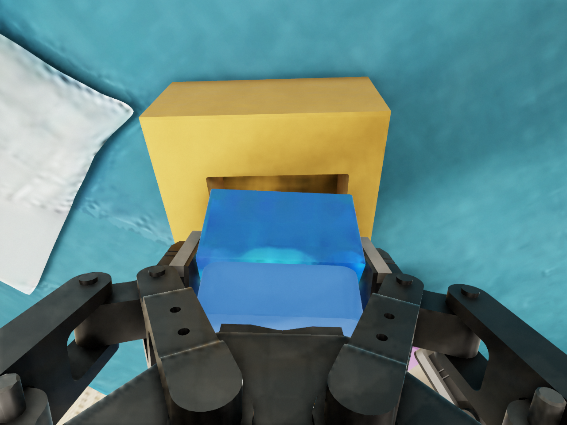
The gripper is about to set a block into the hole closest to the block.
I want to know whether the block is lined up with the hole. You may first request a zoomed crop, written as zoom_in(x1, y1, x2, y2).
zoom_in(170, 90, 440, 360)
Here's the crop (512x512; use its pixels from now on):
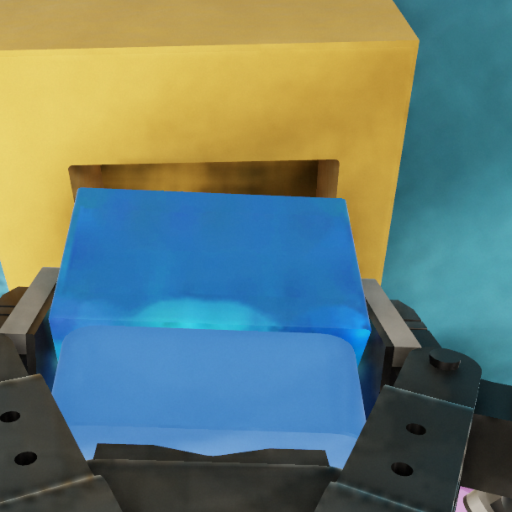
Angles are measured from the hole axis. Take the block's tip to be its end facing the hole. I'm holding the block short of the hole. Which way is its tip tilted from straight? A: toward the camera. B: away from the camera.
A
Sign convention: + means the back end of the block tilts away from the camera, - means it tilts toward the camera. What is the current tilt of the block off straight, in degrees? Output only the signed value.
+10
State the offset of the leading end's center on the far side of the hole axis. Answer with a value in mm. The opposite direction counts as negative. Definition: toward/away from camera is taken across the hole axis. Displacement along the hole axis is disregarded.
-1
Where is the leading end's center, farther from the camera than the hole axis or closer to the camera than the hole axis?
Closer
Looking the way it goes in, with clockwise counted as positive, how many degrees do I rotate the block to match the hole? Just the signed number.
-5
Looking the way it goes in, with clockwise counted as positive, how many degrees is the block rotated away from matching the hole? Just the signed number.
+5
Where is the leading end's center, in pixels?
(207, 280)
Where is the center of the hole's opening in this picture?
(208, 268)
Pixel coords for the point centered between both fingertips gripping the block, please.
(208, 313)
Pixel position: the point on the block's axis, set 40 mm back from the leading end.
(204, 418)
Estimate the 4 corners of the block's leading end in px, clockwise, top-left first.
(76, 187), (348, 198), (307, 352), (98, 344)
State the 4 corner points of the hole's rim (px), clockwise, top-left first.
(67, 164), (340, 159), (322, 352), (103, 354)
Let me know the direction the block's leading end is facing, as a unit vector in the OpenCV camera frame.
[0.01, -0.72, 0.70]
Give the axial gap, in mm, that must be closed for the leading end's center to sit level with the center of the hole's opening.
6 mm
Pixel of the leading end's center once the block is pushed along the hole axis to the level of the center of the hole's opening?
(208, 265)
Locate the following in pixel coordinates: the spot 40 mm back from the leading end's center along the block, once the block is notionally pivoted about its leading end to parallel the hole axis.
(203, 401)
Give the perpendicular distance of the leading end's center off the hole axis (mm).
1 mm
